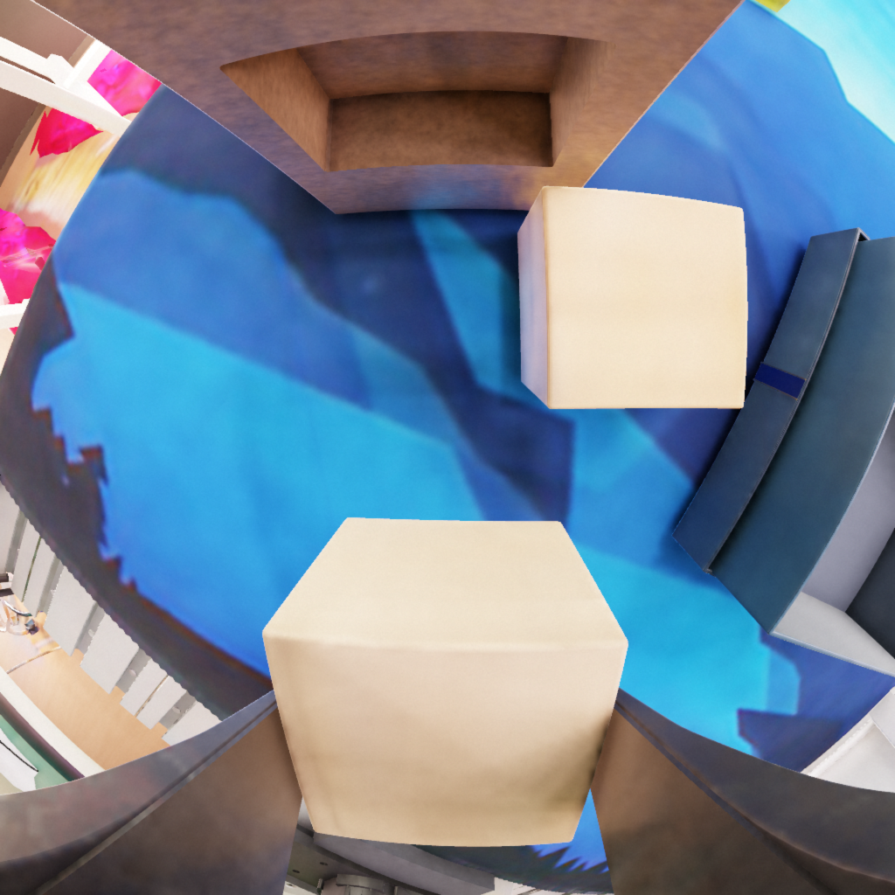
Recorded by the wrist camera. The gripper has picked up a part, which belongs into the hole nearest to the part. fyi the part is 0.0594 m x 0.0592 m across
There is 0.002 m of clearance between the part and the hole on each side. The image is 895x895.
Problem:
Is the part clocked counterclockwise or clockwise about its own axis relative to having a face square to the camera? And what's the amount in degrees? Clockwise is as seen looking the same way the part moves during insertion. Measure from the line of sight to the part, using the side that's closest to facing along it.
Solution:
2° counterclockwise

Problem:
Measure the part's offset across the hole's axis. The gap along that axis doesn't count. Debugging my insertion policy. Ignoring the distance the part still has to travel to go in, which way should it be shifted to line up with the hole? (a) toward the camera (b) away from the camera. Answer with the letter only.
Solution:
b

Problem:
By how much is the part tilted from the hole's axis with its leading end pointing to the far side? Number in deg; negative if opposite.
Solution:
4

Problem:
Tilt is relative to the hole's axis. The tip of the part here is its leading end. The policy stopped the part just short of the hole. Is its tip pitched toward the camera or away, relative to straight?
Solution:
Its tip is pitched away from the camera.

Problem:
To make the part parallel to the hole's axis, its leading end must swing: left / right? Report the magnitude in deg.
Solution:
0°

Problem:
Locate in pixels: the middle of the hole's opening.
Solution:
(426, 116)

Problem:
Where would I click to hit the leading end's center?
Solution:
(449, 565)

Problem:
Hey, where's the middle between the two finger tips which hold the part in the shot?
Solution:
(439, 688)

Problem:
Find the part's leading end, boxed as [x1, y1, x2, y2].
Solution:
[259, 516, 631, 641]

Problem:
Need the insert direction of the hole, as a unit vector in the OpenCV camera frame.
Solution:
[0.00, -0.97, -0.25]

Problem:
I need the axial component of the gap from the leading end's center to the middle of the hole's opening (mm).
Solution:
95

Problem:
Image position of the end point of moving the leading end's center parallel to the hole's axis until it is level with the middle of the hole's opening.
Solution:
(450, 97)

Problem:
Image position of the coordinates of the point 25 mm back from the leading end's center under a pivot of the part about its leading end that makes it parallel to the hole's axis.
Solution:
(448, 656)
